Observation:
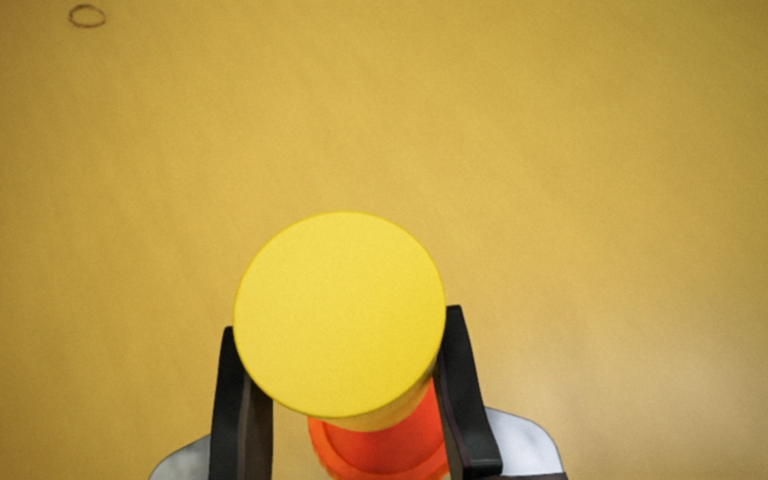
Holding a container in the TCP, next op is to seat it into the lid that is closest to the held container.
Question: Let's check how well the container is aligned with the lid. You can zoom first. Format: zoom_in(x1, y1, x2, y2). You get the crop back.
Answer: zoom_in(80, 30, 530, 480)
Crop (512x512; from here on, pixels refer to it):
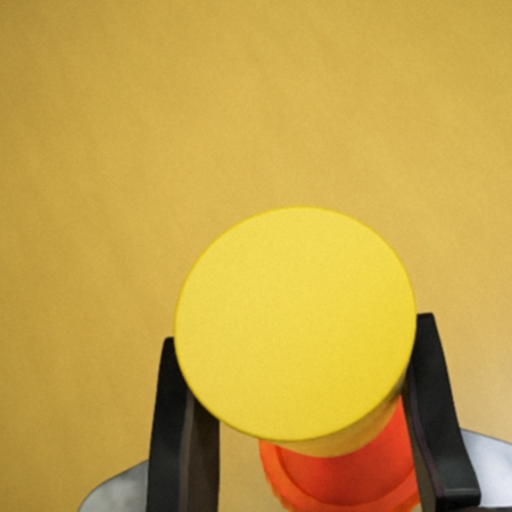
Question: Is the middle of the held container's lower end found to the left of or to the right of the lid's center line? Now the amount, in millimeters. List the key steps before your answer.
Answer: Bottom at (325, 379), lid at (348, 428)
Gap along the axis ≈ 32.0 mm
Pushed straight in, it lands at (343, 432)
Its miss has a component of 5.9 px left
Scale that way ≈ 3.84 px/mm
Offset = 5.9 / 3.84 = 1.5 mm
Answer: left, 1.5 mm
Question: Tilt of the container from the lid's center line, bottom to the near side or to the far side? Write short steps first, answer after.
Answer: Bottom at (325, 379)
30 mm back along its center line: (308, 345)
If it were straight, that would be at (303, 314)
The difference has a component of 28.4 px to the near side
At about 4.46 px/mm, that's 28.4 / 4.46 = 6.4 mm
Its tail end leans asin(6.4 / 30) = 12° that way, so its bottom points to the far side
Answer: far side
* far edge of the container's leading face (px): (302, 311)
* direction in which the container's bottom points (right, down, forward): [0.09, 0.39, 0.92]
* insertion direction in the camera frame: [0.12, 0.57, 0.81]
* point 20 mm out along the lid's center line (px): (338, 397)
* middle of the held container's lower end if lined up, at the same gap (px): (331, 375)
